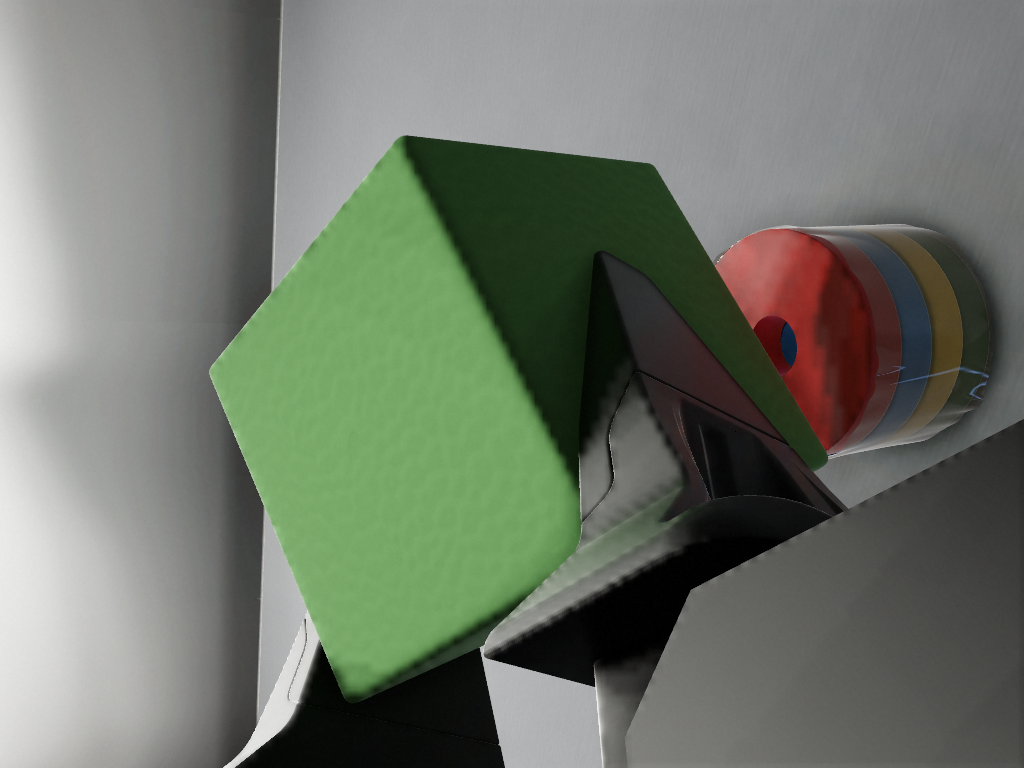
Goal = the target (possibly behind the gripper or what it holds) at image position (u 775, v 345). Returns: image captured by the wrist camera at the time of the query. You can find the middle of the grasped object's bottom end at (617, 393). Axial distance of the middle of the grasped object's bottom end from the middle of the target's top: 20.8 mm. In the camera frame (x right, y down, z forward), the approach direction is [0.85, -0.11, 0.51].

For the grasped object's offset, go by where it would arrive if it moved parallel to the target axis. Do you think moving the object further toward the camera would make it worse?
No

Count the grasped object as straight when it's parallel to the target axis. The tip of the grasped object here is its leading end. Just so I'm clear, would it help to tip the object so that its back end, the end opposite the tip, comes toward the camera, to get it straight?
No

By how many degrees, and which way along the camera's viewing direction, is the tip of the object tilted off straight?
17° away from the camera

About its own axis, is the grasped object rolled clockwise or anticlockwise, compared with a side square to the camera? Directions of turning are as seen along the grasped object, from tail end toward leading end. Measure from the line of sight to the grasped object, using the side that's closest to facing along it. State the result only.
anticlockwise

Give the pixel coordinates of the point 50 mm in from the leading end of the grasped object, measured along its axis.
(424, 431)

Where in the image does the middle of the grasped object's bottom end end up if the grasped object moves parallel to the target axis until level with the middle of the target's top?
(700, 381)

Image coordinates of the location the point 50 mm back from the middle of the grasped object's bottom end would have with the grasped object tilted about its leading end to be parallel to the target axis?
(371, 427)

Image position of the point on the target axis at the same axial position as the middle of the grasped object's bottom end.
(688, 355)

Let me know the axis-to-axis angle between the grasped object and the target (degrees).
17°
